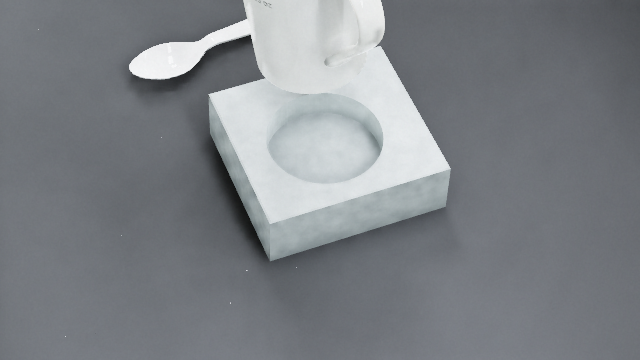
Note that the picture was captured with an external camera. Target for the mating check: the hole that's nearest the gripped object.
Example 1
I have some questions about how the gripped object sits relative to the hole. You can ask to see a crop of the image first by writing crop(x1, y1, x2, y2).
crop(170, 0, 490, 320)
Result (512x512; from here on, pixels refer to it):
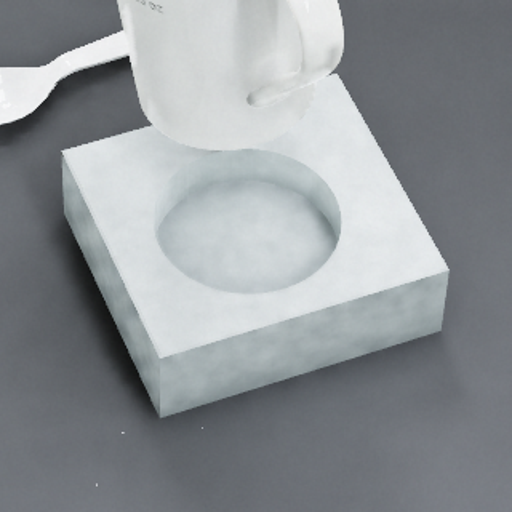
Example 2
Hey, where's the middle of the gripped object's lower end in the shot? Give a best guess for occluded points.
[227, 89]
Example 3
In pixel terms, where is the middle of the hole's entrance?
[247, 219]
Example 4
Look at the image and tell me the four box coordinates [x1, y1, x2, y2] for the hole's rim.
[153, 149, 341, 293]
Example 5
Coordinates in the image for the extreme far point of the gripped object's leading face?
[230, 29]
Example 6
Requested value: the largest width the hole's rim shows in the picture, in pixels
188
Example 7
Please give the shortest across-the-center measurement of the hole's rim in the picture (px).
144
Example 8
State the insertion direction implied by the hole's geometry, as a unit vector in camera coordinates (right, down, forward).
[-0.02, 0.62, 0.79]
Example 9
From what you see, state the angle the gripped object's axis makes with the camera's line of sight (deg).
46
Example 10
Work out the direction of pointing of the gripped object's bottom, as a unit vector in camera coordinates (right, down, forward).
[0.05, 0.67, 0.74]
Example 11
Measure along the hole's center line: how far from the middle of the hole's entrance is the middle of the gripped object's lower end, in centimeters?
3.38 cm
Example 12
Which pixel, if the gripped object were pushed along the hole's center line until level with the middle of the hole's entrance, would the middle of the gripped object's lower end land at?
[225, 147]
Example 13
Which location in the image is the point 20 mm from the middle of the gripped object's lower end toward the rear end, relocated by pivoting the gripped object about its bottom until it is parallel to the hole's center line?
[228, 54]
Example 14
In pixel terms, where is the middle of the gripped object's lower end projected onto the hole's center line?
[249, 162]
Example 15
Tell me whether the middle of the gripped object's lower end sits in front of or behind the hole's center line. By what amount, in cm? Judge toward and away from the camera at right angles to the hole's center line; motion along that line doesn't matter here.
3.70 cm behind
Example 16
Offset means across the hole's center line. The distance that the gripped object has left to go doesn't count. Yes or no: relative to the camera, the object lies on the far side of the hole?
Yes
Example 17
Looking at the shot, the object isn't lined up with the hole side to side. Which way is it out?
Left
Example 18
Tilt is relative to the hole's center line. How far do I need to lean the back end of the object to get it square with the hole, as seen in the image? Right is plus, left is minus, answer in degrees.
4°
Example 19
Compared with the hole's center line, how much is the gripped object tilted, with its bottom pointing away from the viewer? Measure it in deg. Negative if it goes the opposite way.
-4
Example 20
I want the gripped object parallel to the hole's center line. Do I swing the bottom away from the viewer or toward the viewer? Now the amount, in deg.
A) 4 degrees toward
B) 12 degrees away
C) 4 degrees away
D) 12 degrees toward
C
